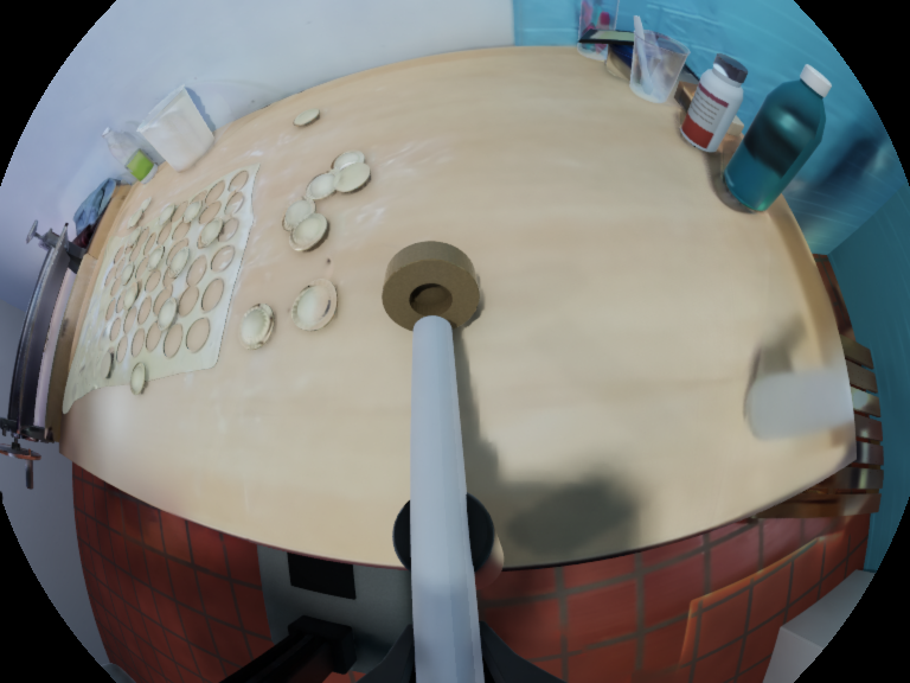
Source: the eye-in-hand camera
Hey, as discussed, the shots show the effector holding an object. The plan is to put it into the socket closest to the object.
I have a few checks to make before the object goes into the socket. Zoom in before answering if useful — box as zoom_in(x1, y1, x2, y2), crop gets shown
zoom_in(290, 270, 520, 500)
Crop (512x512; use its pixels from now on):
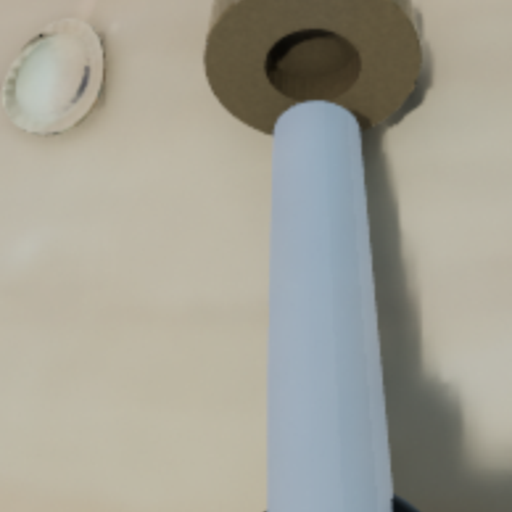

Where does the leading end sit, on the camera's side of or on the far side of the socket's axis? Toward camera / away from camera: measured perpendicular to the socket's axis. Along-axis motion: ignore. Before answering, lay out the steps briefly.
Leading end at (316, 133), socket at (312, 67)
Gap along the axis ≈ 23.6 mm
Pushed straight in, it lands at (315, 78)
Its miss has a component of 11.0 px away from the camera
Scale that way ≈ 2.5 px/mm
Offset = 11.0 / 2.5 = 4.4 mm
Answer: Far side

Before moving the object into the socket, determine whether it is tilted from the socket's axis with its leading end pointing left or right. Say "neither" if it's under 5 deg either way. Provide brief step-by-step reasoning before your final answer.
Leading end at (316, 133)
50 mm back along its center line: (321, 276)
If it were straight, that would be at (321, 284)
The difference has a component of 0.1 px left
At about 4.24 px/mm, that's 0.1 / 4.24 = 0.0 mm
Its back end leans asin(0.0 / 50) = 0° that way
Answer: neither

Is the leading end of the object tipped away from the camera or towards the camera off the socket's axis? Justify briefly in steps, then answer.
If it were straight, the object would be seen about 46° from end-on
It's seen about 42° from end-on
Its back end leans 46 - 42 = 4° towards the camera, so its leading end points away from the camera
Answer: Away
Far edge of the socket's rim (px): (313, 102)
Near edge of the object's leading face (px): (315, 99)
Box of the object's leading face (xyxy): [273, 100, 359, 164]
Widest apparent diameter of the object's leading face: 86 px
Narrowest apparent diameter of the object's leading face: 64 px
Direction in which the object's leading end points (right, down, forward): [-0.07, -0.69, 0.72]
